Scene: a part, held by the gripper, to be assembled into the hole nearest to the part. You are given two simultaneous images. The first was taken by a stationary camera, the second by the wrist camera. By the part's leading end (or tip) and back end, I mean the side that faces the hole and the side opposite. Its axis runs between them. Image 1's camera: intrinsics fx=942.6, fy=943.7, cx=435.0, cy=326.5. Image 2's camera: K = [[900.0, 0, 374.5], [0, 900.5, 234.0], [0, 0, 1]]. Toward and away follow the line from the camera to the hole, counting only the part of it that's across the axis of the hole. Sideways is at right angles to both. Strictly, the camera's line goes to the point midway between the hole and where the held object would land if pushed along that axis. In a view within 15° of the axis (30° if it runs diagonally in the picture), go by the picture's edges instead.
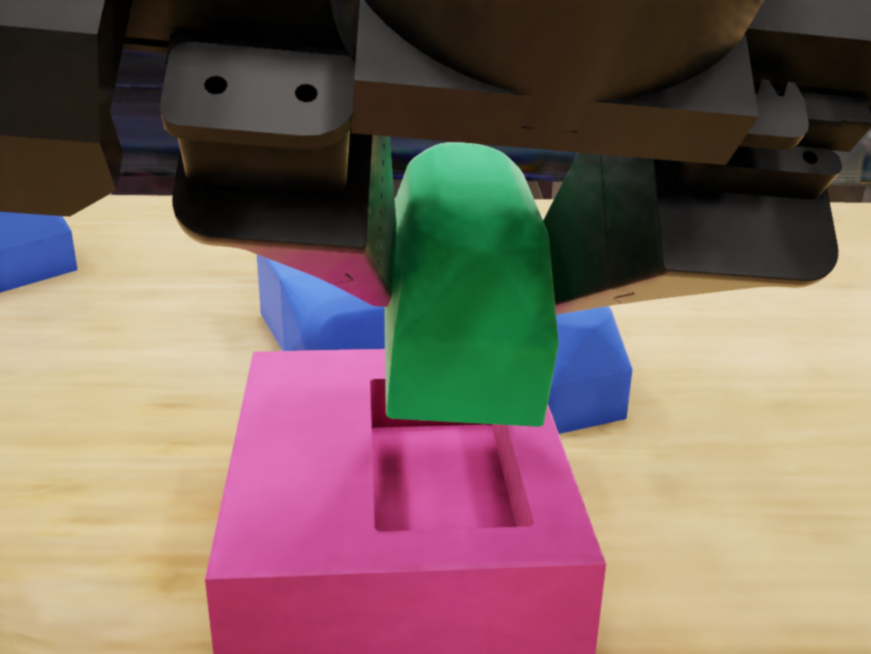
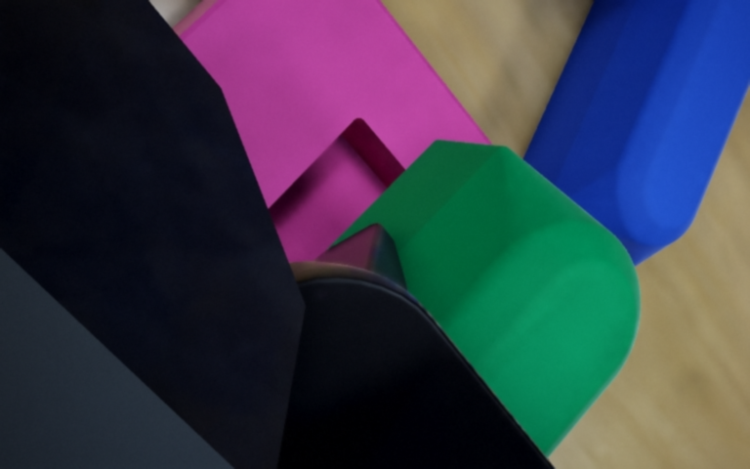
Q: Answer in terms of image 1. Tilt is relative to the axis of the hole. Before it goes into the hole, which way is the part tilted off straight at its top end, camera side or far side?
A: Camera side
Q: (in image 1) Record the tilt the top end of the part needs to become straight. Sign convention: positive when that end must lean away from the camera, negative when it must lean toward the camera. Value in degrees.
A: 2°
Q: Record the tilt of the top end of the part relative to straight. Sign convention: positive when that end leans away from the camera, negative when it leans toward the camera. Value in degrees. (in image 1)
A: -2°
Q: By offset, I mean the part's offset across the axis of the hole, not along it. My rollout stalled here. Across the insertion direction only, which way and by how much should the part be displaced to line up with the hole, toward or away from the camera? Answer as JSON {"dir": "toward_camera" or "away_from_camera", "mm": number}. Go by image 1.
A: {"dir": "away_from_camera", "mm": 2.5}
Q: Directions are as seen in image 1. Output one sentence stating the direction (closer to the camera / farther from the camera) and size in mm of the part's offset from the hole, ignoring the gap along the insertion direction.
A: The part is 2.5 mm closer to the camera.
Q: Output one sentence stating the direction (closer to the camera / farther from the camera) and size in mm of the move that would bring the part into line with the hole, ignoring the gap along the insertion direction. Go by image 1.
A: Move it 2.5 mm farther from the camera.
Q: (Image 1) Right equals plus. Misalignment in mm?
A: 2.2 mm
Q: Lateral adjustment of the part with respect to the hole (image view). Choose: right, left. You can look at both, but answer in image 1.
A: Left
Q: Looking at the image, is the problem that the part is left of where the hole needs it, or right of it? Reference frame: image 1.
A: It's right of it.
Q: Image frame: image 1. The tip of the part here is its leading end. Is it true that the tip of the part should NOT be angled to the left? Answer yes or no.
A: yes
